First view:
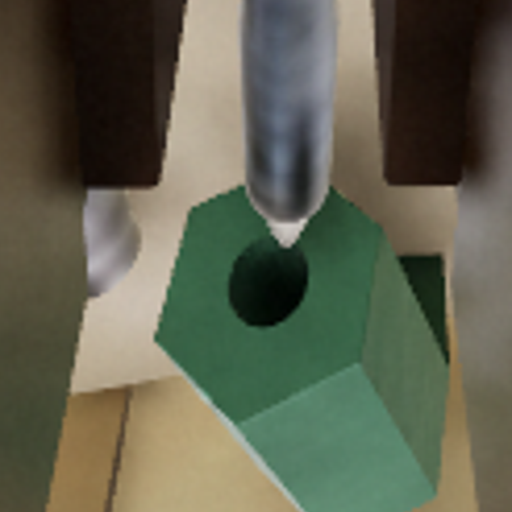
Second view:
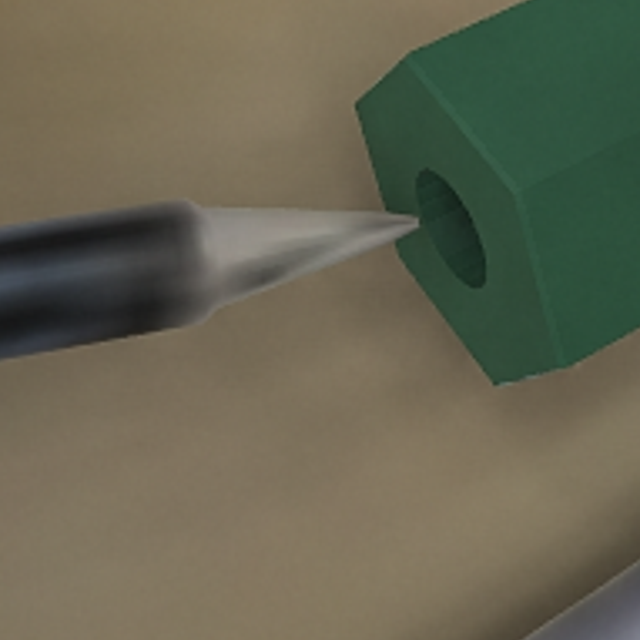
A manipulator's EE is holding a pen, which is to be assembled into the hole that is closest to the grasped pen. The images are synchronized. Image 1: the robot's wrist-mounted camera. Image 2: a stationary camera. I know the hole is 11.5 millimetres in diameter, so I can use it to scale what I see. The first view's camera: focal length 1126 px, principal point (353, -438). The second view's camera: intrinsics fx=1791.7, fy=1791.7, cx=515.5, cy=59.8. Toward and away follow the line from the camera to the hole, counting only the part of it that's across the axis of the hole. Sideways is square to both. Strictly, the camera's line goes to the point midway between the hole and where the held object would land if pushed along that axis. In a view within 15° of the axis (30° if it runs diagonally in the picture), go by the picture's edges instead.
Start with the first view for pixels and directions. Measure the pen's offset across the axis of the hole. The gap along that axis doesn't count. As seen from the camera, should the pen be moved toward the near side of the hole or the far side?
near
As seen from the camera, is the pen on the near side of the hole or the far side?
far
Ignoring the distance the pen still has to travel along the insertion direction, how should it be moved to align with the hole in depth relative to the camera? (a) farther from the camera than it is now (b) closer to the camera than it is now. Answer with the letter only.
b
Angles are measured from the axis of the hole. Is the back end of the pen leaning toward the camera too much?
Yes
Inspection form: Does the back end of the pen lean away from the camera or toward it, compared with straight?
The back end leans 11° toward the camera.
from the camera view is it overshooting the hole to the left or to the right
to the right
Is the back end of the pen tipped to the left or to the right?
right
